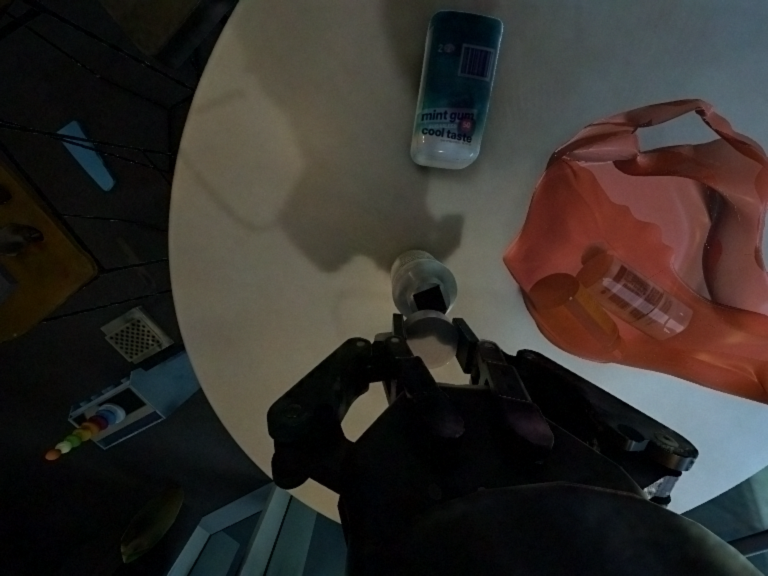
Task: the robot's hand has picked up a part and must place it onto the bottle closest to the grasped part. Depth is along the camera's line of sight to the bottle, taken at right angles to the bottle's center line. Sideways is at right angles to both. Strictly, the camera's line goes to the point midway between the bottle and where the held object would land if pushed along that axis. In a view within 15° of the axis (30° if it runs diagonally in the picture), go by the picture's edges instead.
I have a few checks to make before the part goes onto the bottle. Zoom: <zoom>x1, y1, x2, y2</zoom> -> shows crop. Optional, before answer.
<zoom>350, 250, 480, 380</zoom>
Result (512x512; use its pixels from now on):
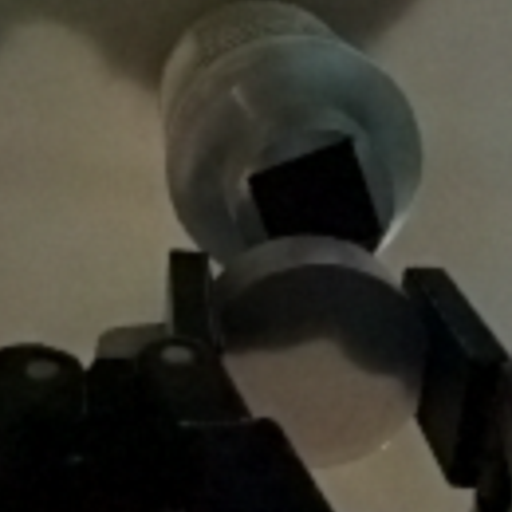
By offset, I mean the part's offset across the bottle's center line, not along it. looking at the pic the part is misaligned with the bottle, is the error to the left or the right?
to the left
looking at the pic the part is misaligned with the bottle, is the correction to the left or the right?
to the right
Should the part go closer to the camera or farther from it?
Closer
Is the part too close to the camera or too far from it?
Too far
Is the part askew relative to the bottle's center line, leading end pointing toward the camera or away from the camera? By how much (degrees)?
away, 1.9°
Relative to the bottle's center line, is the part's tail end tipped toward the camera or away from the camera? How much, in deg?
toward, 1.9°
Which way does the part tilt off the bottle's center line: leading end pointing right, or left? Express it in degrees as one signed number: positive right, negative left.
0.2
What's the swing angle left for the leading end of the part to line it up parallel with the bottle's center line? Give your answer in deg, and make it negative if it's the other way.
0.2
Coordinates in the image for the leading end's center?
x=302, y=335
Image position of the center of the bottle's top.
x=314, y=205
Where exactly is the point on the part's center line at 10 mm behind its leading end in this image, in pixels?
x=312, y=362
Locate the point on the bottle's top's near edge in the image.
x=284, y=134
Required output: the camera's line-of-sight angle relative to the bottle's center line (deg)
23.7°
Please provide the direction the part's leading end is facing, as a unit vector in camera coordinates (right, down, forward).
[0.02, -0.27, 0.96]
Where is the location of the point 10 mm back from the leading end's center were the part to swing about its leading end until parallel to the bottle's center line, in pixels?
x=313, y=363
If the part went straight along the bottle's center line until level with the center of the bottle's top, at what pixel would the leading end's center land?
x=288, y=297
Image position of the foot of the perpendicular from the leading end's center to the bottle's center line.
x=331, y=235
